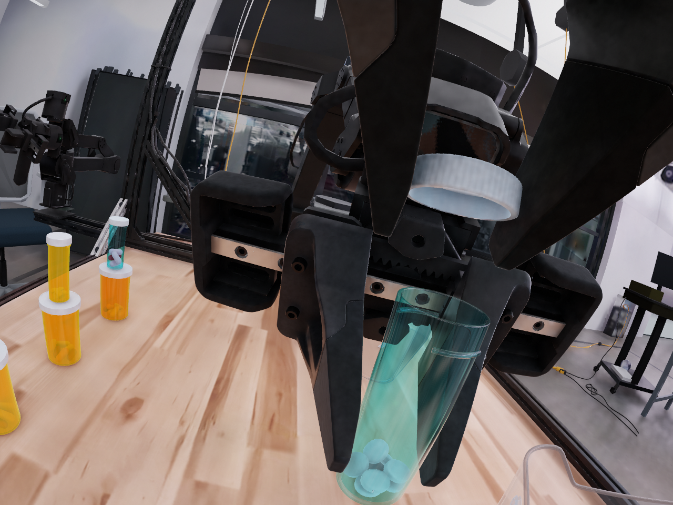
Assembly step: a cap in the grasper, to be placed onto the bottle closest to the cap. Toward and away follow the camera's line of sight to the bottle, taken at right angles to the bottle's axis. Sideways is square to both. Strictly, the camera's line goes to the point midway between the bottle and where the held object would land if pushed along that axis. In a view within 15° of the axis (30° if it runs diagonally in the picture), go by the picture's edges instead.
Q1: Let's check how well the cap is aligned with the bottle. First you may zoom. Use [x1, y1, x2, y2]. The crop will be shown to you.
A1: [300, 100, 580, 380]
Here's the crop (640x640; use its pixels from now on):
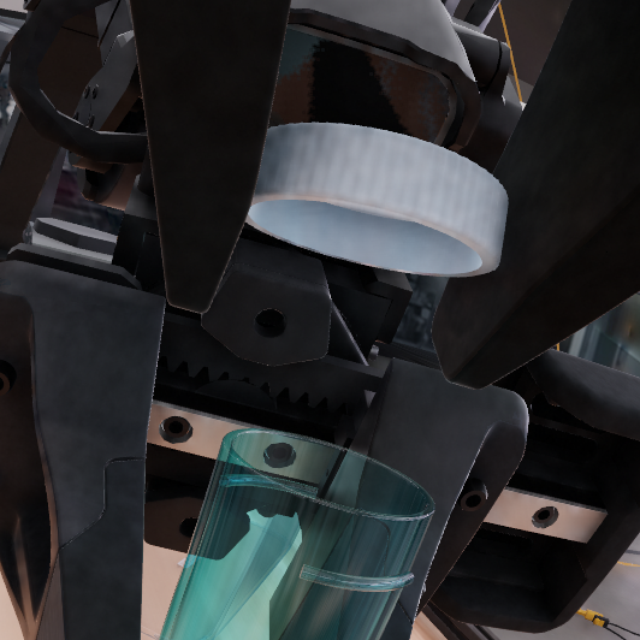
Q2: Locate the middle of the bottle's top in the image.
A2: (331, 468)
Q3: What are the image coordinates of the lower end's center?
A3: (364, 239)
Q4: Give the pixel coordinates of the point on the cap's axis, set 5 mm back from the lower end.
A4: (374, 190)
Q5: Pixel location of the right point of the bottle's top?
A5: (437, 503)
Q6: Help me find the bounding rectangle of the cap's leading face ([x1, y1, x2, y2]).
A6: [231, 193, 498, 278]
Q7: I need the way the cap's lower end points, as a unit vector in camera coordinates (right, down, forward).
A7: [-0.24, 0.97, 0.01]
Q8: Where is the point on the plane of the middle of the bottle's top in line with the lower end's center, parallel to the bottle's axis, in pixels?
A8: (297, 460)
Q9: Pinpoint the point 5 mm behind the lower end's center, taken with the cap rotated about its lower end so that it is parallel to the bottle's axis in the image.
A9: (377, 189)
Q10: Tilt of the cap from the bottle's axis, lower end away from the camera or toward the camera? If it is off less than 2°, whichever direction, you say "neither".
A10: Toward
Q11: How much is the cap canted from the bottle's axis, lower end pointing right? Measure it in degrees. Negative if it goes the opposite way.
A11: 4
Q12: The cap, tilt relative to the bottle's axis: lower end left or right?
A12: Right
